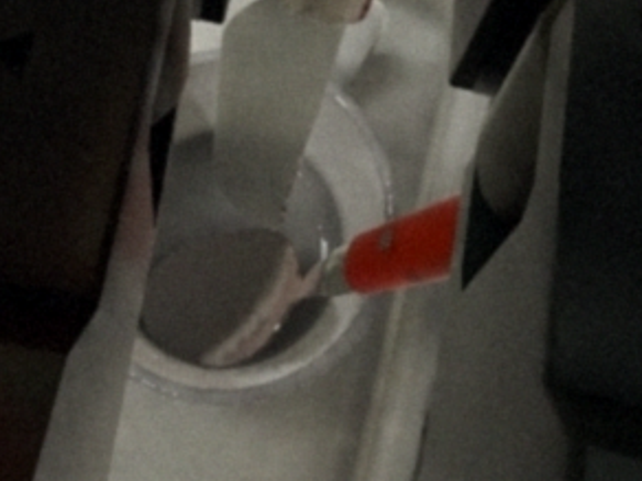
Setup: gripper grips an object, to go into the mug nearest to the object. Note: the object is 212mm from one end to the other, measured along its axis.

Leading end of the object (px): (256, 220)
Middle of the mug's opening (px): (230, 215)
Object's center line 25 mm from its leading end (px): (264, 186)
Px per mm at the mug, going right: 4.3
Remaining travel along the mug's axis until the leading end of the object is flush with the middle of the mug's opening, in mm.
Can't tell exactly when looking along the axis: about 0 to 25 mm. A side view would help.
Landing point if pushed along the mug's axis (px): (254, 226)
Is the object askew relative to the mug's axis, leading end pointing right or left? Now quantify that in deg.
2° left
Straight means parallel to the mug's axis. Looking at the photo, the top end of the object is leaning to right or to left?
right
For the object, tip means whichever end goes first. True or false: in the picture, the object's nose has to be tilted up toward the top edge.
True
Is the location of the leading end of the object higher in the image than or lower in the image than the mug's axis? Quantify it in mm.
2.4 mm lower
